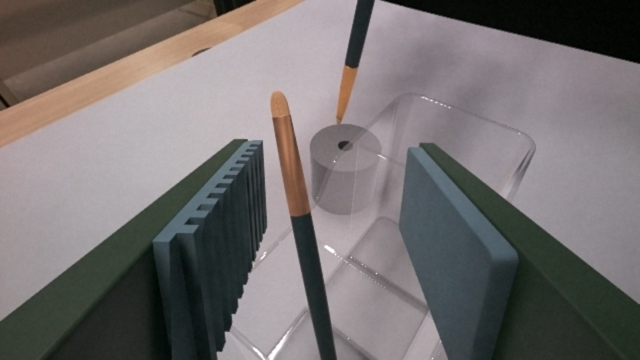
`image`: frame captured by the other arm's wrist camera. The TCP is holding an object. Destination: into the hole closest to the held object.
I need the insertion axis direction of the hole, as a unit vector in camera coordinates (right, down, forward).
[0.00, 0.67, 0.74]

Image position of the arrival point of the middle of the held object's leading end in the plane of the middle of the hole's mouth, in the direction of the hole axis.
[336, 147]

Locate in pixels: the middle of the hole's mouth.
[345, 145]

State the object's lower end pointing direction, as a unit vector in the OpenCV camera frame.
[-0.13, 0.61, 0.78]

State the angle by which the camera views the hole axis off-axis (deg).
48 deg

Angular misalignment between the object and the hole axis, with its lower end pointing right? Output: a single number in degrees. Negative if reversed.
-7

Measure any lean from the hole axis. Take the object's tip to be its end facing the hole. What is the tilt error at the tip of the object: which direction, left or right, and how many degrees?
Left, 7°

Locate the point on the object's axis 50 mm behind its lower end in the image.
[354, 49]

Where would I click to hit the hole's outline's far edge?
[345, 140]

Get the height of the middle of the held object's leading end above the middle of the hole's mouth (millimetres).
17.6 mm

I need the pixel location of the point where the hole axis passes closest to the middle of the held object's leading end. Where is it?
[347, 124]

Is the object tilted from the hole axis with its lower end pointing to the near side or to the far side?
Far side
